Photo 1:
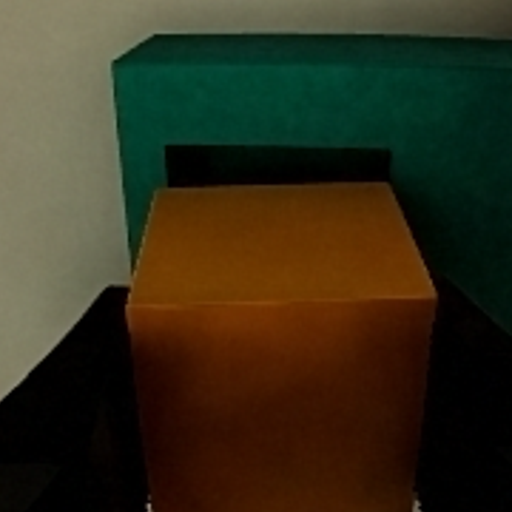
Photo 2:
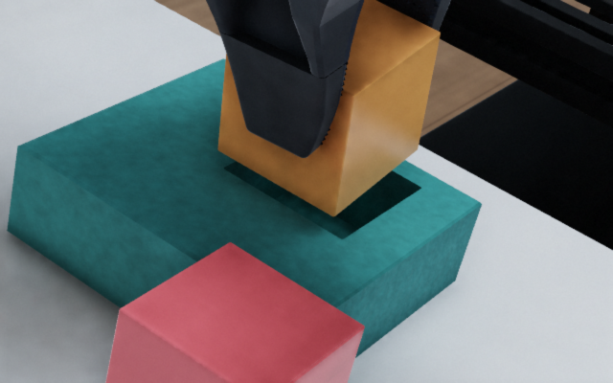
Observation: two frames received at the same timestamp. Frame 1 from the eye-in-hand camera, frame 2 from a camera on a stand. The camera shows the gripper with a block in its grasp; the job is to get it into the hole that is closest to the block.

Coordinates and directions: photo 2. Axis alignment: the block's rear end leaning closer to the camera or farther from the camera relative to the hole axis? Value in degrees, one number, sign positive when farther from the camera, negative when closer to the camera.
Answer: -8
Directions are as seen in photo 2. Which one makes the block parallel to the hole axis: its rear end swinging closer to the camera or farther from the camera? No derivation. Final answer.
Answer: Farther
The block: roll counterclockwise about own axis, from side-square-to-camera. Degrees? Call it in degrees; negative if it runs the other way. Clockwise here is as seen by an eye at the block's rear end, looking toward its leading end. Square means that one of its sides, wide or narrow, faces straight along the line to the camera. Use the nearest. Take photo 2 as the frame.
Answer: -32
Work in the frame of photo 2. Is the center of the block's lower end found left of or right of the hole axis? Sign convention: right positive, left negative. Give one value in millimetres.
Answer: -3.5
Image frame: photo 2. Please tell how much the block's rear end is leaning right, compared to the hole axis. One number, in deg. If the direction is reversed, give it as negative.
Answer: -5
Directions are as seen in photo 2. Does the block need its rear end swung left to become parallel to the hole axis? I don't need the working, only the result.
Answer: No
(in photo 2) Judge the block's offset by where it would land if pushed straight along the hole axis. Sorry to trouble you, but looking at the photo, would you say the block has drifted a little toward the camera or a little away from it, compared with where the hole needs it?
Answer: away
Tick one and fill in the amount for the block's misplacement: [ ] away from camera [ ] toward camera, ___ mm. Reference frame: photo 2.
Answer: Away from camera, 1.5 mm
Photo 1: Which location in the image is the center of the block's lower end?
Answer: [275, 286]
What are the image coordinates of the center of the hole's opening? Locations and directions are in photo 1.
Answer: [278, 250]
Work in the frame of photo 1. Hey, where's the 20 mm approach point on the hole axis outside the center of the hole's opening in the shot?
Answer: [262, 302]
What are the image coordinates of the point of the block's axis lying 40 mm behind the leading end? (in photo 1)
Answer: [283, 426]
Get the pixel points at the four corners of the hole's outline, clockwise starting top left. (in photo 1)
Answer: [164, 144], [392, 149], [383, 348], [179, 336]
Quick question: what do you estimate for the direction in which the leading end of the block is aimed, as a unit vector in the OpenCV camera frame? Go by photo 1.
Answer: [0.01, -0.45, 0.90]
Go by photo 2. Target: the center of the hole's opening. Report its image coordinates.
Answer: [324, 178]
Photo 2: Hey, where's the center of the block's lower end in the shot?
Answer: [318, 150]
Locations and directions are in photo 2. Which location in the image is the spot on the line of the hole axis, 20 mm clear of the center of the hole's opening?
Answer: [340, 117]
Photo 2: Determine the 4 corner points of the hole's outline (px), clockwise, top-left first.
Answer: [222, 168], [308, 123], [422, 187], [342, 240]
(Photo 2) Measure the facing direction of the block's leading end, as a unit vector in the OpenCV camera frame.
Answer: [-0.11, 0.76, 0.64]
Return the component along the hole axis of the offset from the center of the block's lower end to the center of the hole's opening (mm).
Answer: 7.2 mm
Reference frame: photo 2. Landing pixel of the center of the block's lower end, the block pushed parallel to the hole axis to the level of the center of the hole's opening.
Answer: [313, 172]
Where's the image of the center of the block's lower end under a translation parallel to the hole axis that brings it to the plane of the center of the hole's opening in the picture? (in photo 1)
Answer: [280, 268]
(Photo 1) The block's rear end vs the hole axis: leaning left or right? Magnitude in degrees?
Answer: Right, 9 deg
